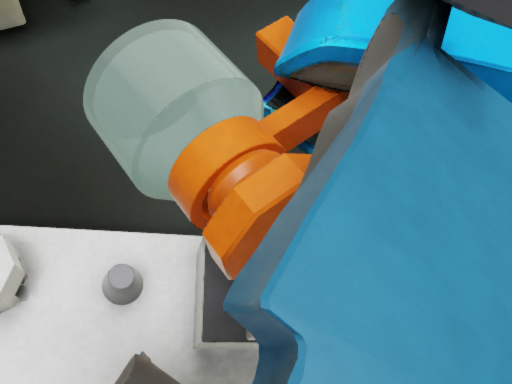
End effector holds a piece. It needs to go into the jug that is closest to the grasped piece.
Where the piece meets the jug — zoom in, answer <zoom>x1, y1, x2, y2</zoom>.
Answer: <zoom>180, 90, 320, 230</zoom>
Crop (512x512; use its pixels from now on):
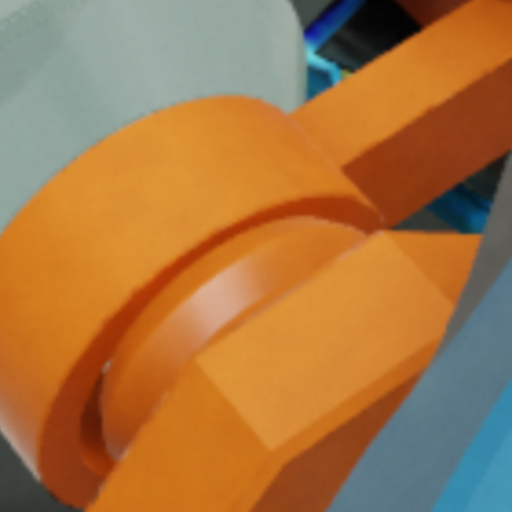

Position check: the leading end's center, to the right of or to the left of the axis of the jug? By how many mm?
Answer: Right, 2.1 mm

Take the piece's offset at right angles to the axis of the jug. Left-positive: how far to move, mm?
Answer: 2.1 mm

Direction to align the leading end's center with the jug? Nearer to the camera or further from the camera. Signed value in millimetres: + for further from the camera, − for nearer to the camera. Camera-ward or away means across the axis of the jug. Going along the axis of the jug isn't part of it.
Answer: 4.7

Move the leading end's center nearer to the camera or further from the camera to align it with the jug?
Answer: Further
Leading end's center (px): (227, 331)
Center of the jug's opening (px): (221, 360)
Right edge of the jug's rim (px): (351, 249)
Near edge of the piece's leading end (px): (176, 270)
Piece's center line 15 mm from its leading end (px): (327, 449)
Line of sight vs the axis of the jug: 63.2°
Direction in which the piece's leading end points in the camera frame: [-0.59, -0.69, 0.43]

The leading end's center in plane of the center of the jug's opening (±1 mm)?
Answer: Yes
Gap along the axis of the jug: 0.6 mm
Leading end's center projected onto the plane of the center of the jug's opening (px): (223, 327)
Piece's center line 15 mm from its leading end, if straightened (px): (328, 448)
